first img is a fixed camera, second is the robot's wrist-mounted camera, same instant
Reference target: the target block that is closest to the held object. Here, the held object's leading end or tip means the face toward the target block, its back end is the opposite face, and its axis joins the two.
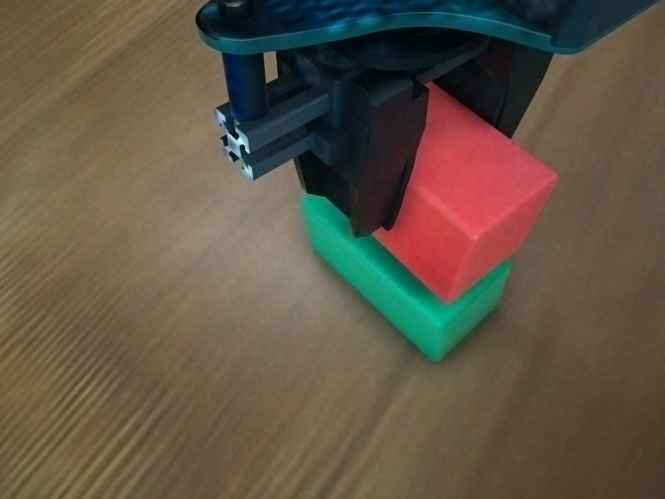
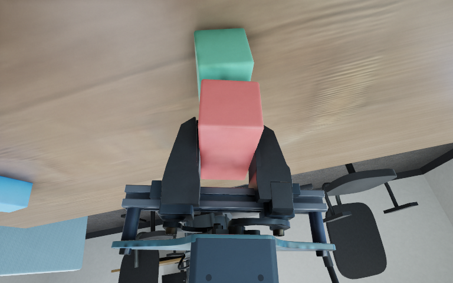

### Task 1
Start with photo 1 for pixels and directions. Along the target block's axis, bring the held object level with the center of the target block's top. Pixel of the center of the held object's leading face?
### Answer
(403, 227)
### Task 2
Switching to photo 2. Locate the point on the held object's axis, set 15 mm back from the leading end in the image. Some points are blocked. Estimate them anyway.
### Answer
(226, 137)
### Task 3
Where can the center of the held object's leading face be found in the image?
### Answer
(226, 116)
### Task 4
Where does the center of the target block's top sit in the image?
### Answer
(224, 101)
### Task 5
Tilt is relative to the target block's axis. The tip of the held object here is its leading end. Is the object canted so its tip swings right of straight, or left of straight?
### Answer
Right
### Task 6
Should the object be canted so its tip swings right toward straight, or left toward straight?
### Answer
Left
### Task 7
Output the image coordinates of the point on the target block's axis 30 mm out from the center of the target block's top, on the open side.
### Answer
(232, 142)
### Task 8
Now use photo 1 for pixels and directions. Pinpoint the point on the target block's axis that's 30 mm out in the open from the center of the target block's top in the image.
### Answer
(399, 163)
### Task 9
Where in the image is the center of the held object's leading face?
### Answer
(403, 204)
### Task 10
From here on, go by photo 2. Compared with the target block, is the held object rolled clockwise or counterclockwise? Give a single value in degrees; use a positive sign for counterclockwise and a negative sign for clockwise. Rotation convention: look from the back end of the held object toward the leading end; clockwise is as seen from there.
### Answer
-1
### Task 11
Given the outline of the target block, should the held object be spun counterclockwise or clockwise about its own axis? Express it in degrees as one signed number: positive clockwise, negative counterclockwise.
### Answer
-1
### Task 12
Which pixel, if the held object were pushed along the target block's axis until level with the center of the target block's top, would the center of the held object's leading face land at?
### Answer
(223, 100)
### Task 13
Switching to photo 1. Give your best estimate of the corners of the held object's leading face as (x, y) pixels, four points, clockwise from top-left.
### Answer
(295, 164), (368, 121), (520, 248), (446, 308)
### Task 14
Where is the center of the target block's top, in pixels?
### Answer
(400, 228)
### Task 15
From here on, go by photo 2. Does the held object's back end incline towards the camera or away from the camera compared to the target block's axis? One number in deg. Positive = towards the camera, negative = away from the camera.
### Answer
4
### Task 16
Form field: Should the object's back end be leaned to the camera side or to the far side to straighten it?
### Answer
The back end should be leaned 4° to the far side.
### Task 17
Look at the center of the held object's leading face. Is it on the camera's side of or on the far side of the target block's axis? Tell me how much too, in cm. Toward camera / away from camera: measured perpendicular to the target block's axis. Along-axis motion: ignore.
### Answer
Camera's side, 0.06 cm
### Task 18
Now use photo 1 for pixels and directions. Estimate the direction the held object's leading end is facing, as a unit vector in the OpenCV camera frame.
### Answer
[-0.04, 0.56, 0.82]
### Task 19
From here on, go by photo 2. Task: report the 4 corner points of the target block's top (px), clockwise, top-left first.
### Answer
(198, 66), (255, 62), (242, 124), (202, 128)
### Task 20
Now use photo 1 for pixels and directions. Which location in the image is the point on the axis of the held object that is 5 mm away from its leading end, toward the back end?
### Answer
(405, 192)
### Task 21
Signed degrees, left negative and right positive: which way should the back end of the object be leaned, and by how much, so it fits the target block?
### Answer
-8°
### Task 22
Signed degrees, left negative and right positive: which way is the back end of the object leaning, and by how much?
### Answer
+8°
